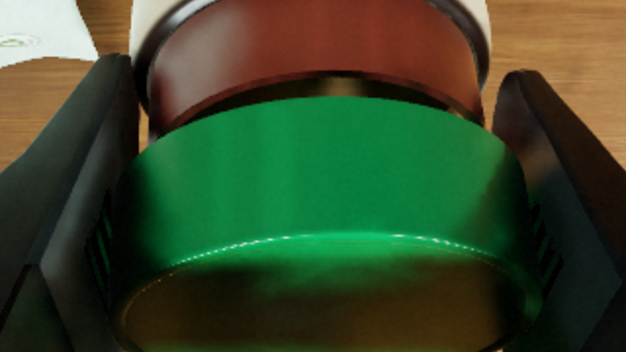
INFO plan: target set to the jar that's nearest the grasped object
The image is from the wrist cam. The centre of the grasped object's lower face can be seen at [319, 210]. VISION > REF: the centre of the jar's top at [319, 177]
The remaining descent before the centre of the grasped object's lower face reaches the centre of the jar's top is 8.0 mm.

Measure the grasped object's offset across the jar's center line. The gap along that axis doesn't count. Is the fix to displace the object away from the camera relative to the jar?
Yes

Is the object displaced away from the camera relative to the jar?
No

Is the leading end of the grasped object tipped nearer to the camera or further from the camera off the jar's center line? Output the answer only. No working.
Nearer
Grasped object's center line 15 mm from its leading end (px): [324, 295]

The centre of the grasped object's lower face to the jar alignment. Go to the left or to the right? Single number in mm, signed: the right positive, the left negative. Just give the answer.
0
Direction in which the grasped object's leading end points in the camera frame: [-0.05, -0.86, 0.51]

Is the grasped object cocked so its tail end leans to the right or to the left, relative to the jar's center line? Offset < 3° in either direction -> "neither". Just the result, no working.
neither
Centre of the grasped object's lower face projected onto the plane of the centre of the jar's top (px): [316, 170]
